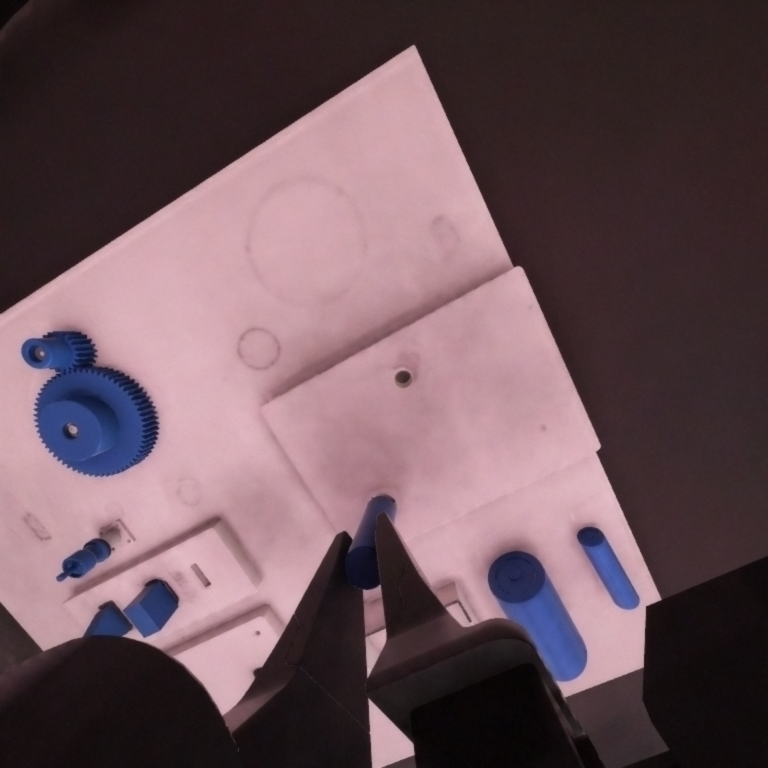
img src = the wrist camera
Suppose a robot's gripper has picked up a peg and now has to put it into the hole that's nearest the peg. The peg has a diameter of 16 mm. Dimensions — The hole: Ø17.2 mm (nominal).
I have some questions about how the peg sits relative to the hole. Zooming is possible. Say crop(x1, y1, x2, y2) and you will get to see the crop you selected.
crop(300, 460, 480, 640)
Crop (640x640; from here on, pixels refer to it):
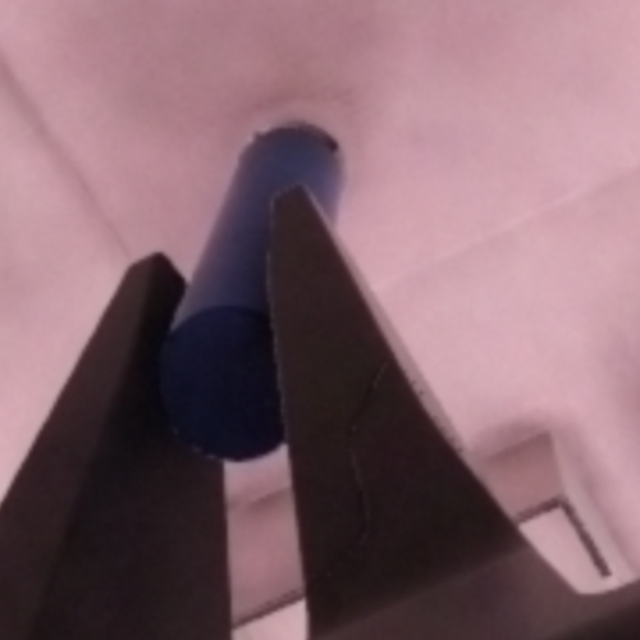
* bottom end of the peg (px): [289, 180]
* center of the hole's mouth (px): [292, 172]
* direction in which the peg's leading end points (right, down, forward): [0.11, 0.00, 0.99]
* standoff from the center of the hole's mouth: 7.7 mm
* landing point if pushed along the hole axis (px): [290, 150]
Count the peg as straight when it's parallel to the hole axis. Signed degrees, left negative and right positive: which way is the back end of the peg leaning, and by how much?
-6°
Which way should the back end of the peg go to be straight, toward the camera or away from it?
Away from the camera, by 10°.
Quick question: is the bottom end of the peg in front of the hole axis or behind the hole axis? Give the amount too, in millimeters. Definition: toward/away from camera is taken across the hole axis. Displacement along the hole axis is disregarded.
in front, 3.7 mm
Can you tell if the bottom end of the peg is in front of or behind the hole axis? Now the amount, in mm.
in front, 3.7 mm
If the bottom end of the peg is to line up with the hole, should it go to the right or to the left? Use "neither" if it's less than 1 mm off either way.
neither
